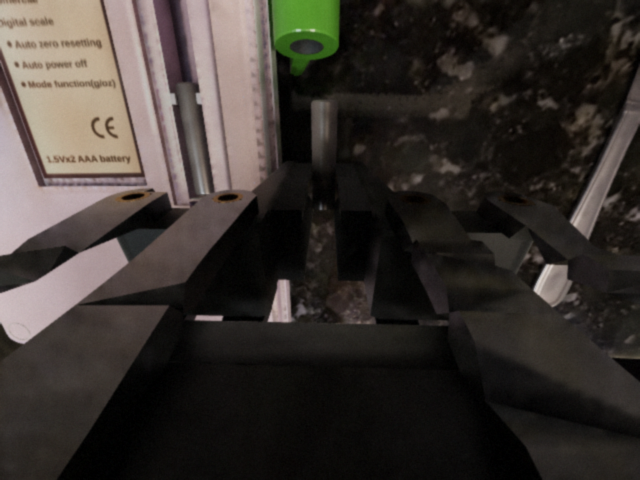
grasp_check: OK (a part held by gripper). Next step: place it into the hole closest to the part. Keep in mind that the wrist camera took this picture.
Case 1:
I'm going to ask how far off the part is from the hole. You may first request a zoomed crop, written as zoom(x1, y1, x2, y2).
zoom(210, 0, 410, 200)
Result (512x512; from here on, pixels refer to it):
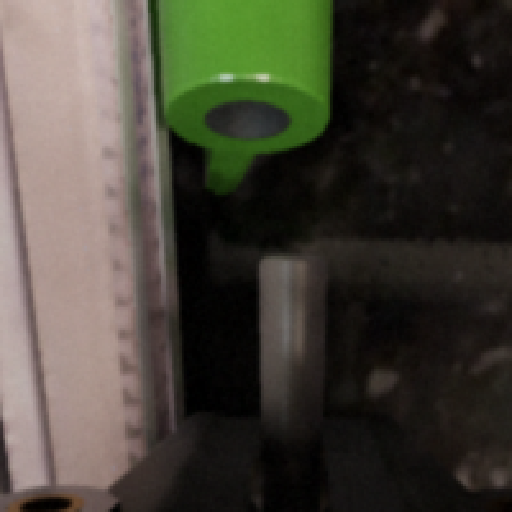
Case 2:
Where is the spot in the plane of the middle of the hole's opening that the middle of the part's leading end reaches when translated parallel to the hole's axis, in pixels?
(293, 115)
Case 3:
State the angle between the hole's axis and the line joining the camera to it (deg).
69
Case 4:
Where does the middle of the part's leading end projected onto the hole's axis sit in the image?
(250, 260)
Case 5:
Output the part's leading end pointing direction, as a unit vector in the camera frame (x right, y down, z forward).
[0.00, -0.90, -0.43]
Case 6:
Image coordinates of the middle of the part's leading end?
(293, 257)
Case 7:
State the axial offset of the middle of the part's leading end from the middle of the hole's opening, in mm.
17.7
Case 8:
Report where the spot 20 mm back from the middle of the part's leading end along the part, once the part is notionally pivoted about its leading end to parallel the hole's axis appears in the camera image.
(293, 397)
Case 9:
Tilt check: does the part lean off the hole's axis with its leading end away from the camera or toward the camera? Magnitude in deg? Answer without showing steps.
7° toward
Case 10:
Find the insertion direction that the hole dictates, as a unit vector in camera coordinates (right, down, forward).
[0.00, -0.95, -0.32]
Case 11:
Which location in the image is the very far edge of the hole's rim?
(249, 137)
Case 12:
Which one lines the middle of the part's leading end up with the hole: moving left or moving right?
left
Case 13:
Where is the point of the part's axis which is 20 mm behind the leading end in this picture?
(292, 396)
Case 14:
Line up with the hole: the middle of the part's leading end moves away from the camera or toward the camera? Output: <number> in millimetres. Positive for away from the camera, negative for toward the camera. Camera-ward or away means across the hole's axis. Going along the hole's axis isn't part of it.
1.8
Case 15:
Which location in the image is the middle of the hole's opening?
(247, 121)
